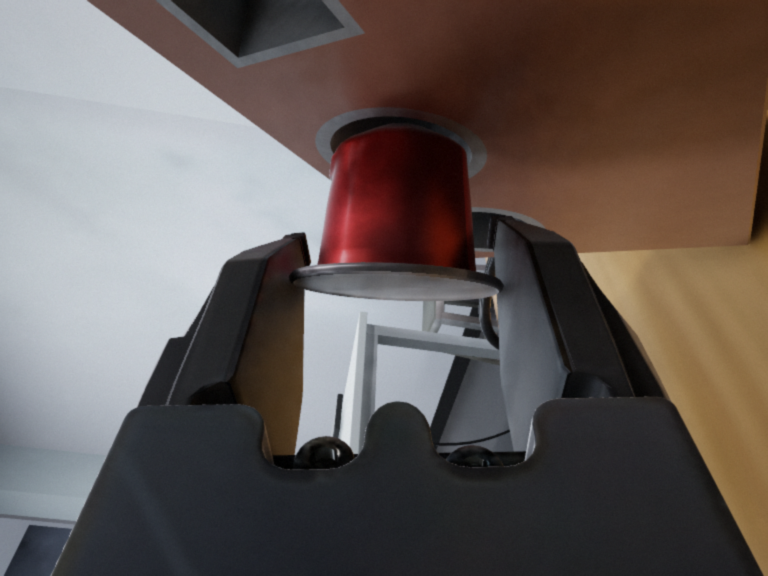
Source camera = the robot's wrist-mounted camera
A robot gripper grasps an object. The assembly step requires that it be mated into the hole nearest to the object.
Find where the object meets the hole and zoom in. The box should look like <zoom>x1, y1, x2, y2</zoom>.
<zoom>210, 0, 610, 400</zoom>
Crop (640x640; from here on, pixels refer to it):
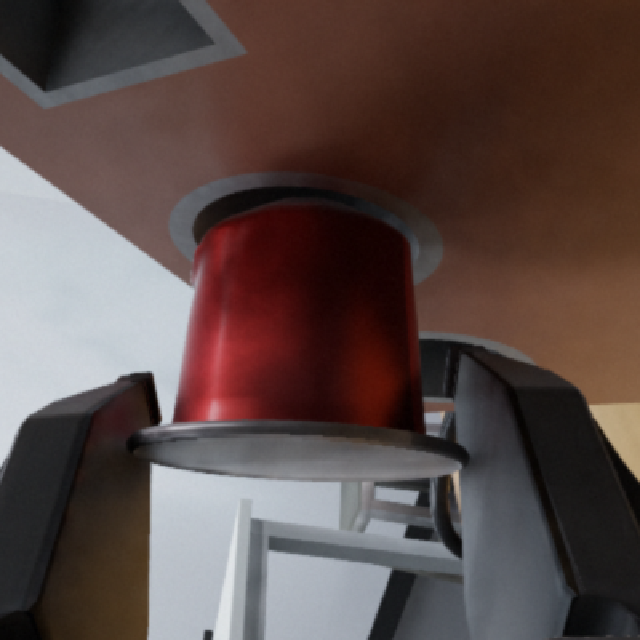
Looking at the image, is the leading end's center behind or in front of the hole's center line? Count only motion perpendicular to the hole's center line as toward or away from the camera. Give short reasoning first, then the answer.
Leading end at (307, 216), hole at (304, 245)
Gap along the axis ≈ 1.8 mm
Pushed straight in, it lands at (309, 201)
Its miss has a component of 44.0 px toward the viewer
Scale that way ≈ 4.03 px/mm
Offset = 44.0 / 4.03 = 10.9 mm
Final answer: in front
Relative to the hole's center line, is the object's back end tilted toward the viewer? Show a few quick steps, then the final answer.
Leading end at (307, 216)
20 mm back along its center line: (299, 390)
If it were straight, that would be at (288, 384)
The difference has a component of 6.1 px away from the viewer
At about 2.85 px/mm, that's 6.1 / 2.85 = 2.1 mm
Its back end leans asin(2.1 / 20) = 6° that way, so its leading end points toward the viewer
Final answer: no
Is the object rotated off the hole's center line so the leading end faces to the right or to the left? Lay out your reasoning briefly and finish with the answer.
Leading end at (307, 216)
20 mm back along its center line: (299, 390)
If it were straight, that would be at (288, 384)
The difference has a component of 11.9 px to the right
At about 9.17 px/mm, that's 11.9 / 9.17 = 1.3 mm
Its back end leans asin(1.3 / 20) = 4° that way, so its leading end points to the left
Final answer: left
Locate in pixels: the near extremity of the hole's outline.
(311, 187)
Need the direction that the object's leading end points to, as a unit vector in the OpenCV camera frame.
[0.05, -0.99, 0.13]
